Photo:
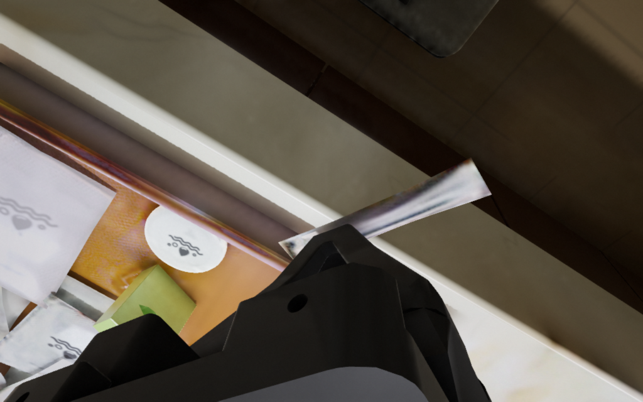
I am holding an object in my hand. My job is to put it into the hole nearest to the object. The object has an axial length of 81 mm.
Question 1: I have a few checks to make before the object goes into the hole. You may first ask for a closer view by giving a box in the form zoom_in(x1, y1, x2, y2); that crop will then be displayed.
zoom_in(60, 2, 460, 402)
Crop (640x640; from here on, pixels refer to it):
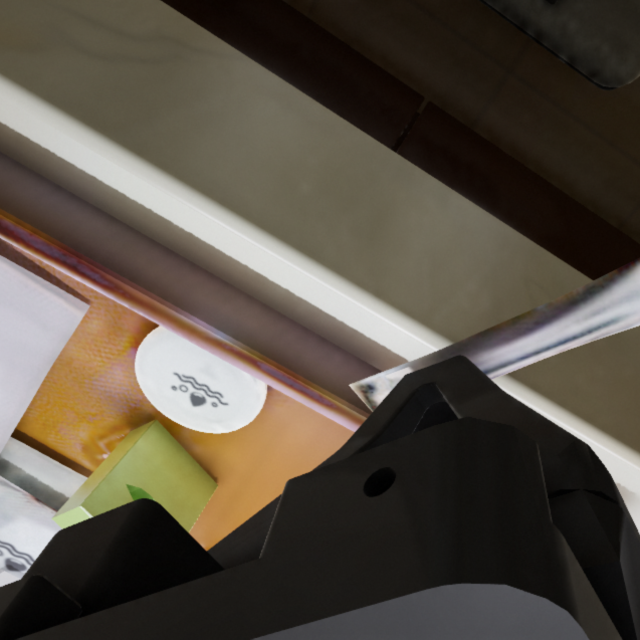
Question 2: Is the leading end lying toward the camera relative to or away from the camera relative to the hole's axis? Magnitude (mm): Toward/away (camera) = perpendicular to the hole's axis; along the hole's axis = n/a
5 mm toward
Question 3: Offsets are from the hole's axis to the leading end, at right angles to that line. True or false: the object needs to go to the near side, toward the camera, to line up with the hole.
False
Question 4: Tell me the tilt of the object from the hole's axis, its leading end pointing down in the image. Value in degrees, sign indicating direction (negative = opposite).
0
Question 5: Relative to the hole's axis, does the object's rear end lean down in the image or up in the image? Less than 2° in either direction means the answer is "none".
none
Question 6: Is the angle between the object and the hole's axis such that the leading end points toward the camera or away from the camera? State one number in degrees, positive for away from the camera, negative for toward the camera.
-2
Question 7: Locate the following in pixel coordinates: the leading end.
(366, 407)
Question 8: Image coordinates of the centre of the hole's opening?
(145, 501)
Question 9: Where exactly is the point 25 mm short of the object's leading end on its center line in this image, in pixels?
(448, 373)
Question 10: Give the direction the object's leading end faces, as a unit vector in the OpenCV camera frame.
[-0.85, 0.39, 0.35]
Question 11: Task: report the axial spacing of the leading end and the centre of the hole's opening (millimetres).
95
